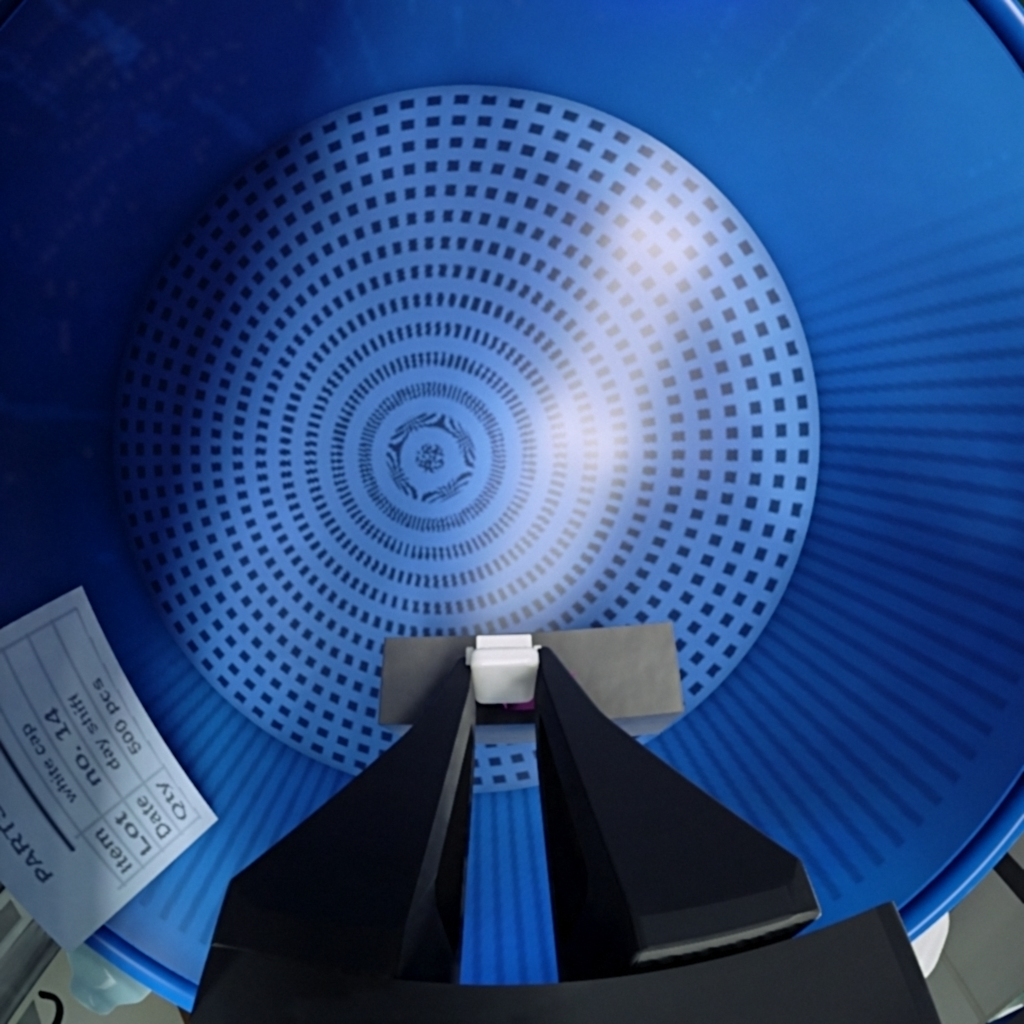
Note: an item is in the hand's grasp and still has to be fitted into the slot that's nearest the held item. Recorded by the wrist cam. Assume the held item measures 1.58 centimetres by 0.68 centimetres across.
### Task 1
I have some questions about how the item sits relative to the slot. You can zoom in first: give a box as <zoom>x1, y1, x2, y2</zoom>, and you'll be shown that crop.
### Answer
<zoom>420, 580, 610, 770</zoom>
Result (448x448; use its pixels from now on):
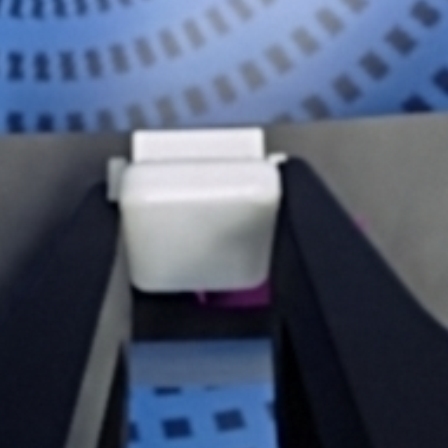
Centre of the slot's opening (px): (269, 267)
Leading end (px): (197, 262)
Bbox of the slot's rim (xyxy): [188, 228, 350, 306]
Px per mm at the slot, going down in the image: 9.1
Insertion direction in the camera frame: [0.10, 0.55, 0.83]
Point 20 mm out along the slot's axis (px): (254, 219)

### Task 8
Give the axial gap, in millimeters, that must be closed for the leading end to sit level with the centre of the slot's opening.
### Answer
Hard to tell from nearly end-on: about 0 to 9 mm. A side view would settle it.
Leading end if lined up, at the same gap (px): (265, 257)
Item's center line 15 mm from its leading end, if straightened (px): (178, 225)
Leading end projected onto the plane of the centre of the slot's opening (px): (203, 272)

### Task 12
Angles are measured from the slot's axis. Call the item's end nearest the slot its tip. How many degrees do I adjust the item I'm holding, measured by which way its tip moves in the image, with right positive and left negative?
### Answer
7°

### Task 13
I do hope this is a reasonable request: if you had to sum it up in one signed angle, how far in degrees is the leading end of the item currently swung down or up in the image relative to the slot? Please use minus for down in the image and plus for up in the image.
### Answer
-8°

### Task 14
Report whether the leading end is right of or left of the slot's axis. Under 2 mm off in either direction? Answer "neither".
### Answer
Left

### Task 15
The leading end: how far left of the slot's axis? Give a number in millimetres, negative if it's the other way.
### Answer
6.9
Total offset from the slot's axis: 6.9 mm
